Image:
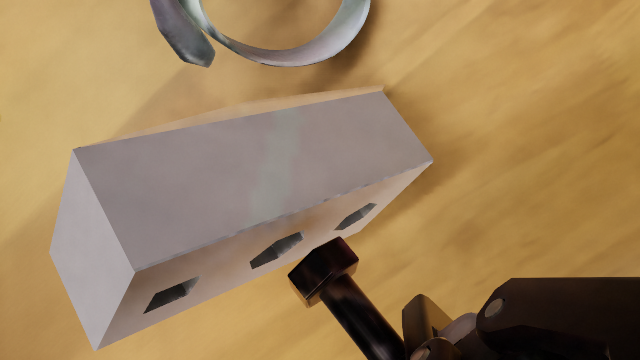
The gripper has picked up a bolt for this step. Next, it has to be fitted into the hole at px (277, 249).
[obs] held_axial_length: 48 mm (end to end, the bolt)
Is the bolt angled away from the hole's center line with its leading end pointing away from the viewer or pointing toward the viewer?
Away
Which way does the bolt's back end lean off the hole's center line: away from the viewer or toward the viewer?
Toward
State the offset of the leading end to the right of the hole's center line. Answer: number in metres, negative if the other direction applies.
0.0078
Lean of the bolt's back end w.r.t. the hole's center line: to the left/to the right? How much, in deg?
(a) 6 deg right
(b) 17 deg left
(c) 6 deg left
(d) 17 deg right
a
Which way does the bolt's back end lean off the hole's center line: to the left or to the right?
Right
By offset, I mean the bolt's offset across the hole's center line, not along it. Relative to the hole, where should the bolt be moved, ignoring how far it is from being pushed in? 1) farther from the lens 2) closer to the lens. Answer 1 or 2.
1
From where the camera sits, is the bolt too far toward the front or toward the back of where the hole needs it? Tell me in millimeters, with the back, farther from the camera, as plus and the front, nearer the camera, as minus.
-11.2 mm
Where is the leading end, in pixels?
(312, 258)
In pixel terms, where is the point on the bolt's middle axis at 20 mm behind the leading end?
(354, 310)
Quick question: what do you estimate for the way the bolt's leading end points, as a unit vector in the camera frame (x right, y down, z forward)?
[-0.62, -0.71, 0.35]
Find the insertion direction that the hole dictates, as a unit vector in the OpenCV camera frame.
[-0.53, -0.80, 0.29]
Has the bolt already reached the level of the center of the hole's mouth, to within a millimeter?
No
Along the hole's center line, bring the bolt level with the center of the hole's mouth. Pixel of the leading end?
(294, 230)
